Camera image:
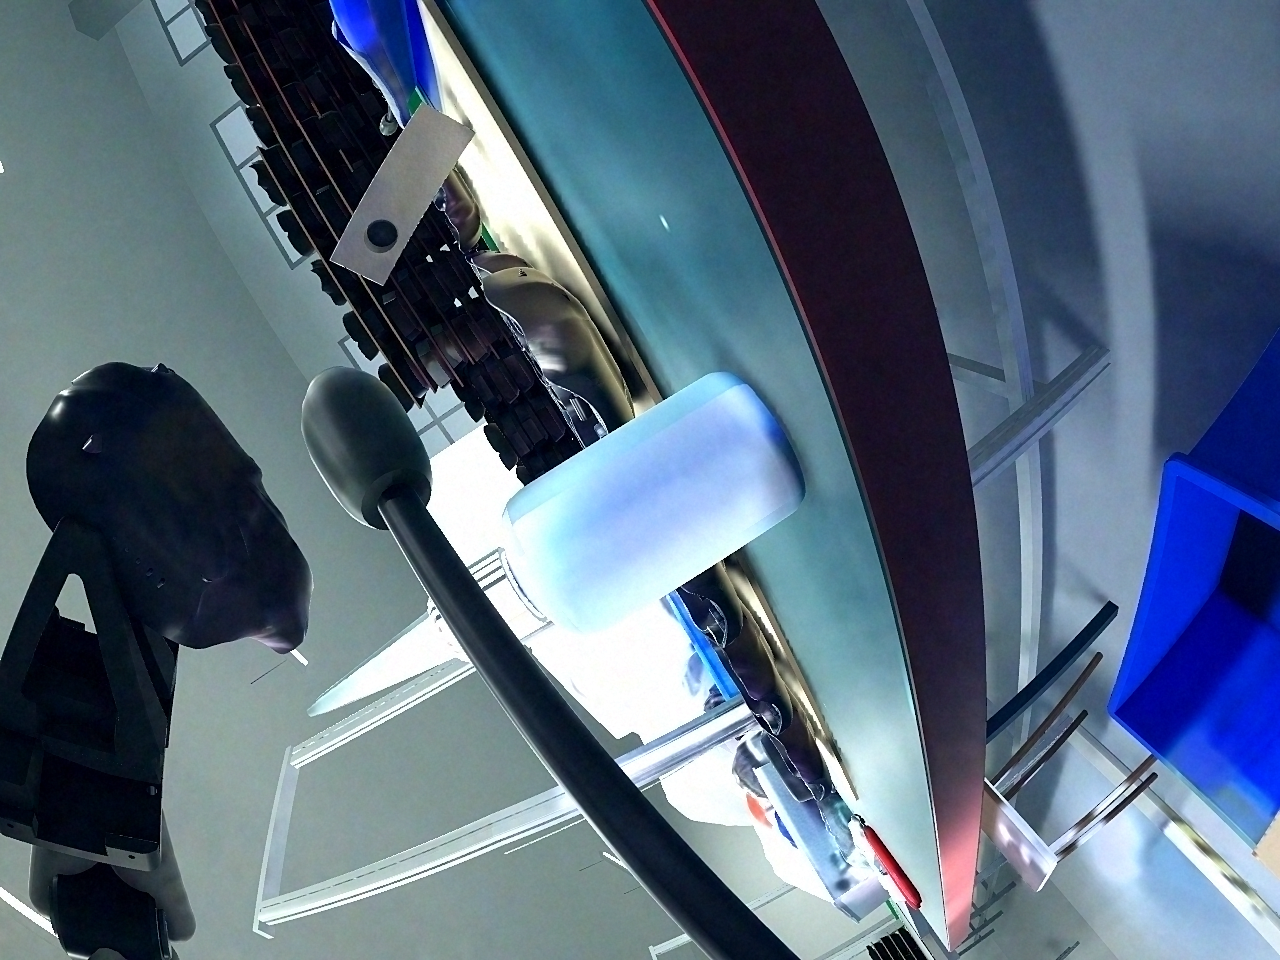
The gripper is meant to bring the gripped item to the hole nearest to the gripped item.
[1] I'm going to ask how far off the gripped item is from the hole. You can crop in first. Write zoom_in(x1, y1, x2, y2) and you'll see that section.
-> zoom_in(0, 170, 500, 670)
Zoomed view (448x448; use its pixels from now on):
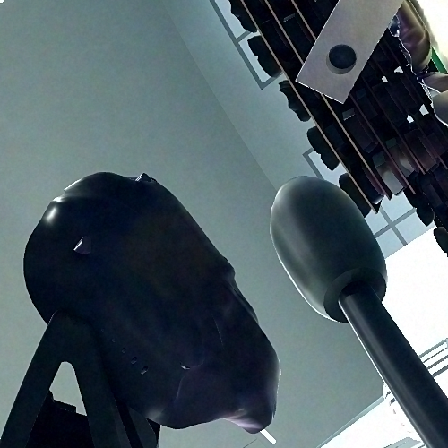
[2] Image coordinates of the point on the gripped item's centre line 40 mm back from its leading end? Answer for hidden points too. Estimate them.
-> (389,366)
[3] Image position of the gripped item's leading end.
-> (300,200)
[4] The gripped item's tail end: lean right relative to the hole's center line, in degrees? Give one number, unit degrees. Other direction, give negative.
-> 17.3
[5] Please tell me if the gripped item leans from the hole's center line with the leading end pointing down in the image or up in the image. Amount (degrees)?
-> up, 9.8°
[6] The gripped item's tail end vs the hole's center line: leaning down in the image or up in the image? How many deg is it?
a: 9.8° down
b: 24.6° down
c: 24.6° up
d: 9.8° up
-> a
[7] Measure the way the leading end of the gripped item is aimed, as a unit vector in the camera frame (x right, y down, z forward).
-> [-0.62, -0.58, 0.53]
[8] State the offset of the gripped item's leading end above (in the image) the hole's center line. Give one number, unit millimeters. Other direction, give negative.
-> 1
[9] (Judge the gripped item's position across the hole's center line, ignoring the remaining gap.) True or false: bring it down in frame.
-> True
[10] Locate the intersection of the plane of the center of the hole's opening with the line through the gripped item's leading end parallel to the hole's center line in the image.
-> (345,55)
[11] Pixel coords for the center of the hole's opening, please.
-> (341,59)
